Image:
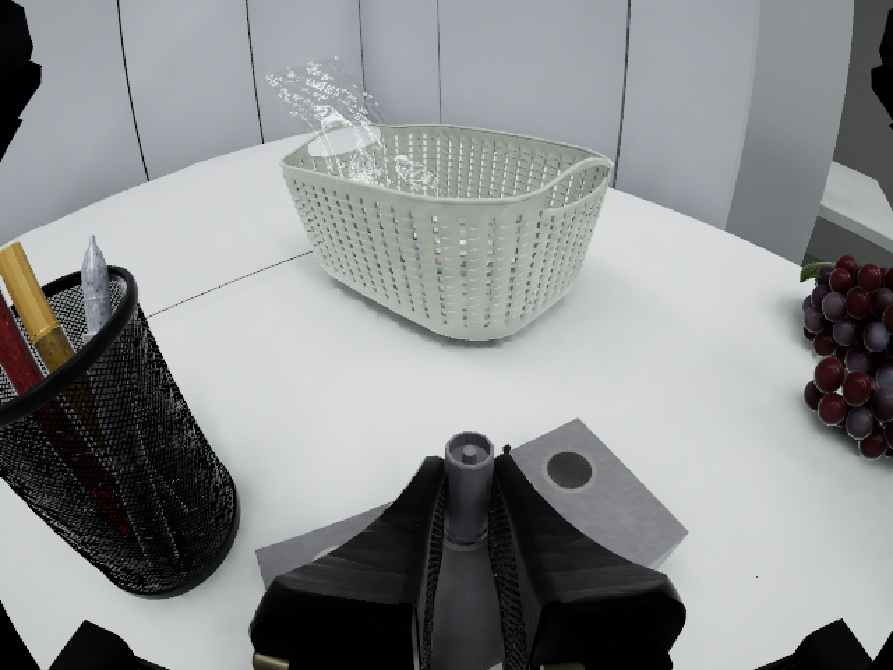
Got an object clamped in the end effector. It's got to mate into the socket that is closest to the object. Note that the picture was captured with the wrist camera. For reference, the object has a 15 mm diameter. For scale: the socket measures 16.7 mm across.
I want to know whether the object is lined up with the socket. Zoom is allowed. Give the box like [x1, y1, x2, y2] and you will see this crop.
[390, 410, 550, 570]
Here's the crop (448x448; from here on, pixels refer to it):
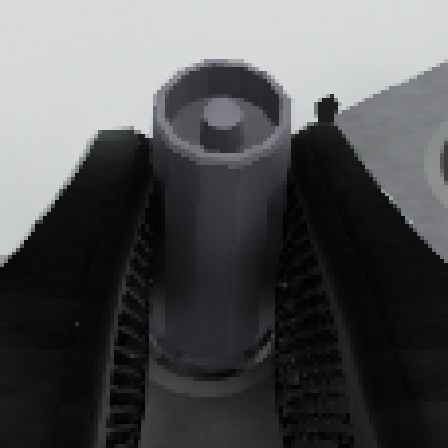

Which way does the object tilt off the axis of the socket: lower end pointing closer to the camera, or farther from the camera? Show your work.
If it were straight, the object would be seen about 29° from end-on
It's seen about 30° from end-on
Its tail end leans 30 - 29 = 1° farther from the camera, so its lower end points closer to the camera
Answer: Closer

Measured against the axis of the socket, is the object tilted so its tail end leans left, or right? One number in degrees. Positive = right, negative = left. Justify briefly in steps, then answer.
Lower end at (211, 314)
30 mm back along its center line: (220, 151)
If it were straight, that would be at (216, 158)
The difference has a component of 4.4 px right
At about 10.91 px/mm, that's 4.4 / 10.91 = 0.4 mm
Its tail end leans asin(0.4 / 30) = 1° that way, so its lower end points left
Answer: +1

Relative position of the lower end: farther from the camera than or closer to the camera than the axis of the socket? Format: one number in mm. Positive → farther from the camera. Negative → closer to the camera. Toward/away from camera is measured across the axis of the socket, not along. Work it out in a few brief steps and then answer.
Lower end at (211, 314), socket at (208, 317)
Gap along the axis ≈ 5.0 mm
Pushed straight in, it lands at (210, 334)
Its miss has a component of 17.5 px closer to the camera
Scale that way ≈ 7.5 px/mm
Offset = 17.5 / 7.5 = 2.3 mm
Answer: -2.3

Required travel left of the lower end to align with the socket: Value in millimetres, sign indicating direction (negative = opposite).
+0.4
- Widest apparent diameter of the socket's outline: 145 px
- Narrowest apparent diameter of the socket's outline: 123 px
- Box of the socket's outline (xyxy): [135, 256, 280, 380]
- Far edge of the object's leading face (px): (213, 258)
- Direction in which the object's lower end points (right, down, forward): [0.01, 0.82, 0.57]
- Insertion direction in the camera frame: [0.02, 0.80, 0.60]
